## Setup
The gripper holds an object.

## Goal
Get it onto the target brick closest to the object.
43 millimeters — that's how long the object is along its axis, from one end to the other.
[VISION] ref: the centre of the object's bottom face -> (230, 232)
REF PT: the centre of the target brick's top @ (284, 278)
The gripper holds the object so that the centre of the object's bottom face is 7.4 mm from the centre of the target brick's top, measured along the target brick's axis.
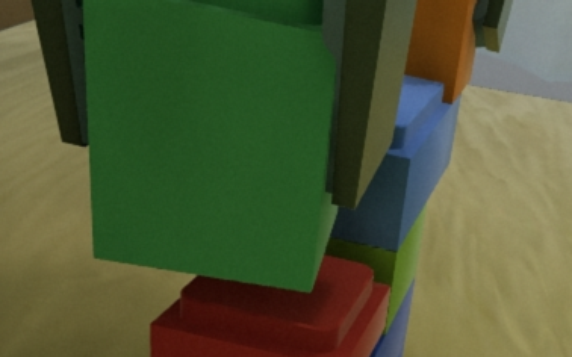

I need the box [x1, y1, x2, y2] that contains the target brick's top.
[171, 234, 378, 332]
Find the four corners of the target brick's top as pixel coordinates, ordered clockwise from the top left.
(171, 294), (241, 234), (378, 265), (335, 332)
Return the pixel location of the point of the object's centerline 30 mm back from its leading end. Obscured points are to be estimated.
(239, 52)
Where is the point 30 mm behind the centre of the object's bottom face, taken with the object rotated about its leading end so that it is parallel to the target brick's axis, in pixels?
(237, 51)
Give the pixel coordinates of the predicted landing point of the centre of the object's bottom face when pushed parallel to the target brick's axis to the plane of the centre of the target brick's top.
(228, 272)
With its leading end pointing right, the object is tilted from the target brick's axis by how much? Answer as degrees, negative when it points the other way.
-1
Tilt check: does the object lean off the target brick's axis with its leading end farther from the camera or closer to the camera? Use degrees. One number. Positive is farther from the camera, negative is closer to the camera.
2
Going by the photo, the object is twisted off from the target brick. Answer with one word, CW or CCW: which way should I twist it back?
CW
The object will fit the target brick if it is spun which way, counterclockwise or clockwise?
clockwise
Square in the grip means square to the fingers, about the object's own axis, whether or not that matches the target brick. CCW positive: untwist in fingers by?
-9°
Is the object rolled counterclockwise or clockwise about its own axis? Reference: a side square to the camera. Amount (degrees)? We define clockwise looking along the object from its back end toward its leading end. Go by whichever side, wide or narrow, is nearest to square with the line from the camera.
Clockwise, 12°
